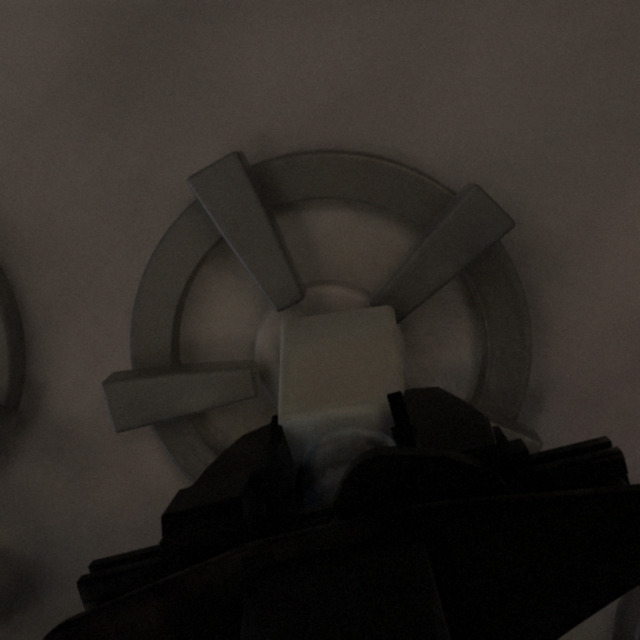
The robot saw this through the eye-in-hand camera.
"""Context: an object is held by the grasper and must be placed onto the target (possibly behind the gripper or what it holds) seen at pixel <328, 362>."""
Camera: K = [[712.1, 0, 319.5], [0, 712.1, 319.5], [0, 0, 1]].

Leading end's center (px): (344, 363)
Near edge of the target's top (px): (331, 307)
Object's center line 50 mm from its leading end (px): (349, 454)
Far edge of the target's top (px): (324, 414)
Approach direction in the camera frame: [0.04, -0.24, 0.97]
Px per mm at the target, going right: 3.1
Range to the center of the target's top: 22.7 cm
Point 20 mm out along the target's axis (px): (326, 382)
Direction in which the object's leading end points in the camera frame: [0.01, -0.37, 0.93]
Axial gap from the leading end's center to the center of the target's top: 12.5 mm
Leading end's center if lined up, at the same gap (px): (327, 374)
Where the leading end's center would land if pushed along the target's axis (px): (345, 351)
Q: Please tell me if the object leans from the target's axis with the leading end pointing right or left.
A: Left
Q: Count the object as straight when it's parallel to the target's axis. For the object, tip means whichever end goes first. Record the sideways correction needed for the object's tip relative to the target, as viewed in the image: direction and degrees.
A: Right, 2.3°
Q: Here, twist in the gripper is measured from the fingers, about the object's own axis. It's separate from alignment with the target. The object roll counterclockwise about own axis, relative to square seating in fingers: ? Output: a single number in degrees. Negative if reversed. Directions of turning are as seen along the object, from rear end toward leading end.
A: -7.2
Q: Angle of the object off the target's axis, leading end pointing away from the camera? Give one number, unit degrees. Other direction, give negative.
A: -7.9
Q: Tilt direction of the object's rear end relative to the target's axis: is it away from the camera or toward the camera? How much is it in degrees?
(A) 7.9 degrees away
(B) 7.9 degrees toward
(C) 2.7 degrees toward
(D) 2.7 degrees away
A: A
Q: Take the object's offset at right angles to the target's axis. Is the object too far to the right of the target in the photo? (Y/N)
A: Y
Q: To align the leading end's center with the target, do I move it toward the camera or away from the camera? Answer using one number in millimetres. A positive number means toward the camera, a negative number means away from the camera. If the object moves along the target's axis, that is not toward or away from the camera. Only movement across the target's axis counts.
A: -4.0
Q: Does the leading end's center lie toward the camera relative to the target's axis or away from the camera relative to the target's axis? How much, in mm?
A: Toward, 4.0 mm
